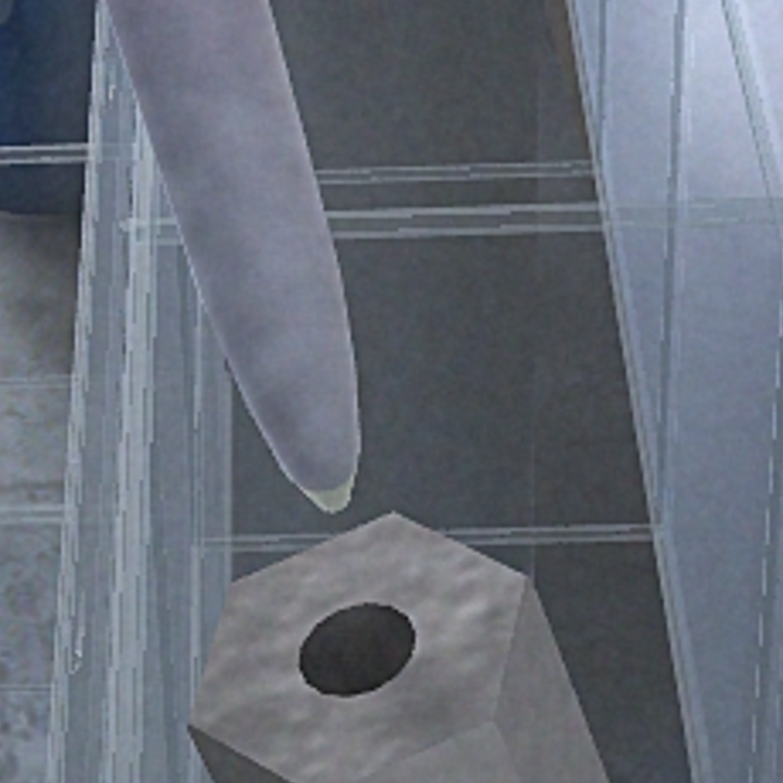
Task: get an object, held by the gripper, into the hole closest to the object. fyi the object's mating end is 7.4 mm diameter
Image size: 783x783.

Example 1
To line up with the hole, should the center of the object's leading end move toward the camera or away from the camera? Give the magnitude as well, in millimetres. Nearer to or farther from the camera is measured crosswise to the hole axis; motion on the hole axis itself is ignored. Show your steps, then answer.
Leading end at (333, 499), hole at (356, 649)
Gap along the axis ≈ 13.0 mm
Pushed straight in, it lands at (377, 602)
Its miss has a component of 35.3 px away from the camera
Scale that way ≈ 8.61 px/mm
Offset = 35.3 / 8.61 = 4.1 mm
Answer: toward, 4.1 mm
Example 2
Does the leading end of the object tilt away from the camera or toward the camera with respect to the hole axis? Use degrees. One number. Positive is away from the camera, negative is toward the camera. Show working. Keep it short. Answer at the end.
If it were straight, the object would be seen about 46° from end-on
It's seen about 33° from end-on
Its back end leans 46 - 33 = 13° toward the camera, so its leading end points away from the camera
Answer: 13
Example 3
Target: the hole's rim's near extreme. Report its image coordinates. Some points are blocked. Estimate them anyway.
(374, 690)
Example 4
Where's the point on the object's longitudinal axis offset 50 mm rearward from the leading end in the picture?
(224, 120)
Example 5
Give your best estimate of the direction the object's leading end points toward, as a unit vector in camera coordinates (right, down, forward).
[0.20, 0.54, 0.82]
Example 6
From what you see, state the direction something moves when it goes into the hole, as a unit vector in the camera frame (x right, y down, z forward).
[0.32, 0.68, 0.66]
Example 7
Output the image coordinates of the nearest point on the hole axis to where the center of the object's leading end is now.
(311, 546)
